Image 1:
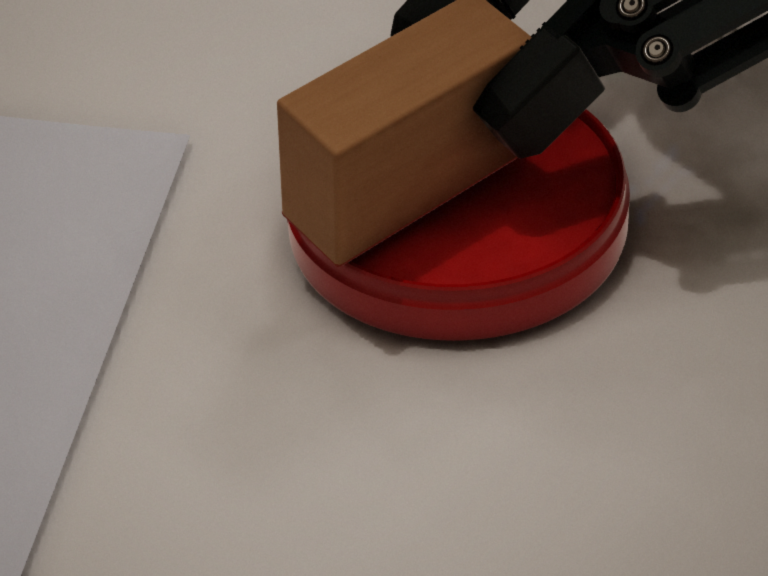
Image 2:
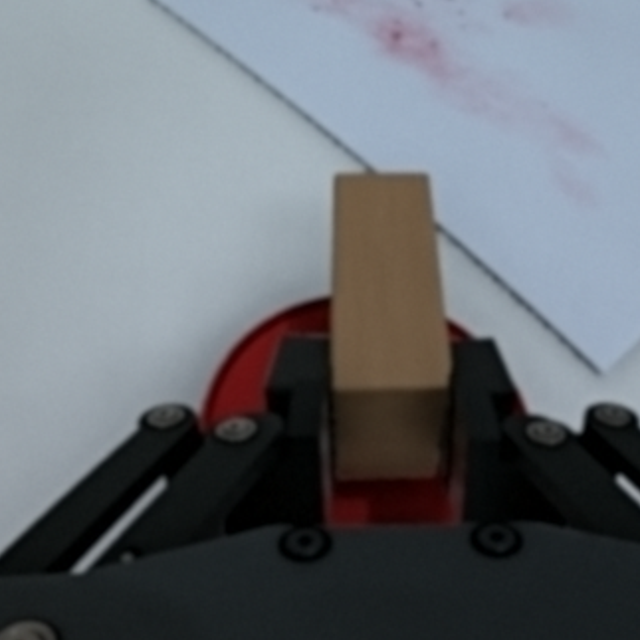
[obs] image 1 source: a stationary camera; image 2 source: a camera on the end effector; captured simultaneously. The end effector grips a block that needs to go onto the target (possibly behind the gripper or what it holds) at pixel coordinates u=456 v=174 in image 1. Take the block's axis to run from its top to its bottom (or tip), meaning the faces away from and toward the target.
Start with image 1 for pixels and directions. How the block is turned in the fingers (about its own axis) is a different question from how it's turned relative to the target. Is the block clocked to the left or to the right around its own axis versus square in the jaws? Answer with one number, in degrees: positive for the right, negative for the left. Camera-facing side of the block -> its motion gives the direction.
1
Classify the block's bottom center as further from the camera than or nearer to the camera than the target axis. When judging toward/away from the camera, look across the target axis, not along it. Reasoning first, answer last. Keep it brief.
Image 1: bottom at [404, 184], target at [456, 174]
Image 2: bottom at [381, 370], target at [373, 431]
Let g be the gap along the axis, d the offset away from image 1's camera, and s the offset to the right in image 1
s ≈ -9.7 mm
In image 1 it looks -1.5 mm out along the axis: 0.77 g + 0.64 d + 0.01 s = -1.5
In image 2 it looks -2.2 mm across the axis (right is positive): 0.94 d - 0.34 s = -2.2
Solving: g = 3.0 mm, d = -5.8 mm
Final answer: Nearer
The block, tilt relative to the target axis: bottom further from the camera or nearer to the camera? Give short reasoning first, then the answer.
Bottom at [404, 184]
20 mm back along its center line: [406, 107]
If it were straight, that would be at [399, 98]
The difference has a component of 9.1 px nearer to the camera
At about 3.48 px/mm, that's 9.1 / 3.48 = 2.6 mm
Its top leans asin(2.6 / 20) = 7° that way, so its bottom points further from the camera
Final answer: Further
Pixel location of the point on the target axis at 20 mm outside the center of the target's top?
[453, 89]
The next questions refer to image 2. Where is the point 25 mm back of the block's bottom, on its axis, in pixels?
[385, 283]
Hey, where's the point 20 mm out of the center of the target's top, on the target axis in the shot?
[392, 375]
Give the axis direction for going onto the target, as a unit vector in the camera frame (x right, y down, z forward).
[-0.17, 0.47, 0.87]
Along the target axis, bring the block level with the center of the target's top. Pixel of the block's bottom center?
[379, 378]
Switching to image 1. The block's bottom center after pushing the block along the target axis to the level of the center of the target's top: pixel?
[405, 197]
